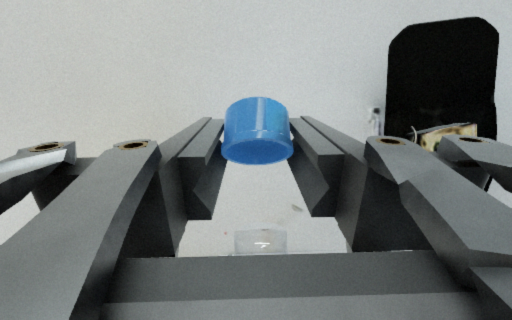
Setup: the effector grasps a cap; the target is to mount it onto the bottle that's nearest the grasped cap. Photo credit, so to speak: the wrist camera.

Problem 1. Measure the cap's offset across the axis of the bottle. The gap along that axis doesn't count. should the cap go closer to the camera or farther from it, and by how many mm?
farther from the camera, 1.6 mm
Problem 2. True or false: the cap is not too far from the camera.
True
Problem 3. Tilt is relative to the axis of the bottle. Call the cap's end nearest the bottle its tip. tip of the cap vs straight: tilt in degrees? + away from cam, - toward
-27°
